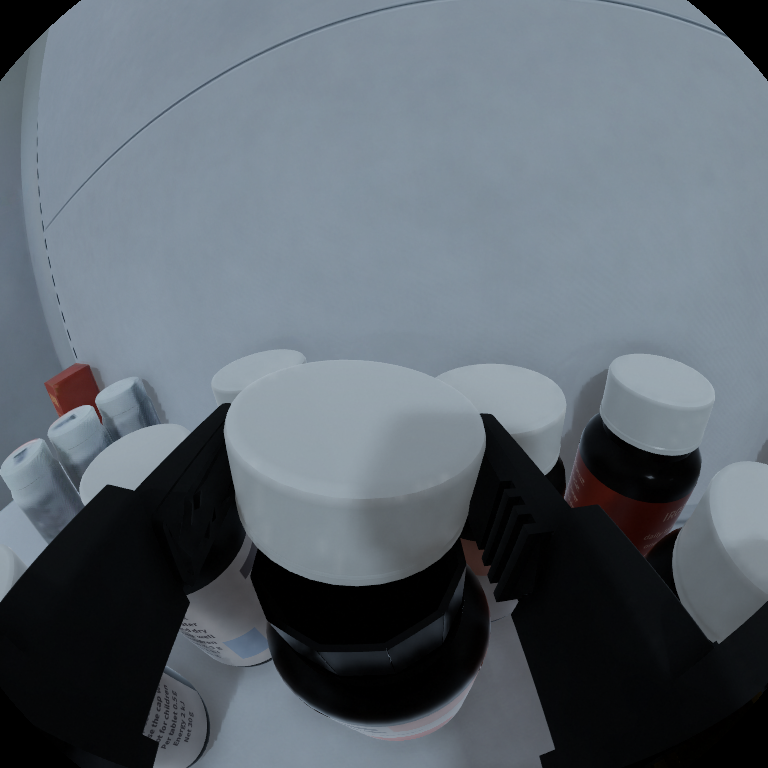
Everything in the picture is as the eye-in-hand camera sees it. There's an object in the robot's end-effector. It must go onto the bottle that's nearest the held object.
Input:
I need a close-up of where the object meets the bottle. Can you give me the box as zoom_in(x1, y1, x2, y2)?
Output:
zoom_in(150, 378, 540, 768)
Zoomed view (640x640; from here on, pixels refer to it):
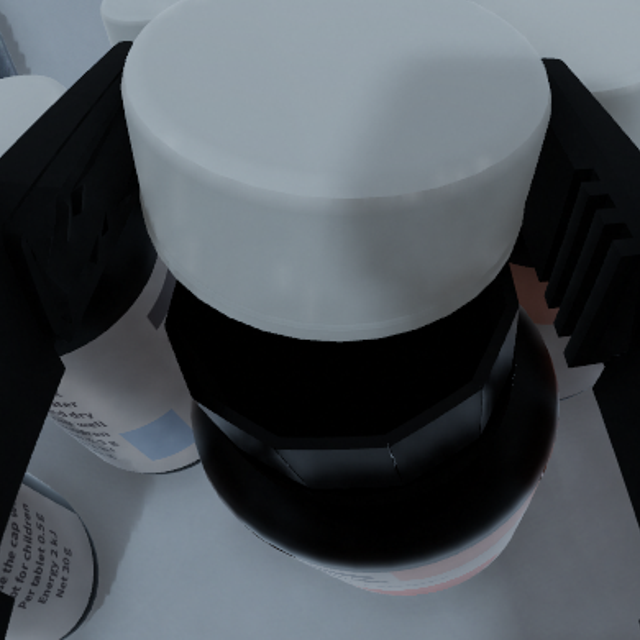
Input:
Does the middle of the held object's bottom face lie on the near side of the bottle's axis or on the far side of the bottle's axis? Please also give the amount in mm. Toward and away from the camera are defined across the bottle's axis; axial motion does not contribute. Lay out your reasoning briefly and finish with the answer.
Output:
Lower end at [332, 177], bottle at [335, 288]
Gap along the axis ≈ 6.0 mm
Pushed straight on, it lands at [340, 209]
Its miss has a component of 75.3 px to the far side
Scale that way ≈ 5.95 px/mm
Offset = 75.3 / 5.95 = 12.7 mm
So: far side, 12.7 mm
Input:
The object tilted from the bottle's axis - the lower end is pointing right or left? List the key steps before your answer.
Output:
Lower end at [332, 177]
10 mm back along its center line: [335, 114]
If it were straight, that would be at [318, 115]
The difference has a component of 16.4 px right
At about 8.58 px/mm, that's 16.4 / 8.58 = 1.9 mm
Its rear end leans asin(1.9 / 10) = 11° that way, so its lower end points left
So: left
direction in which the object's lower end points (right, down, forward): [-0.08, 0.90, 0.42]
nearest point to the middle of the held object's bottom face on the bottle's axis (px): [325, 258]
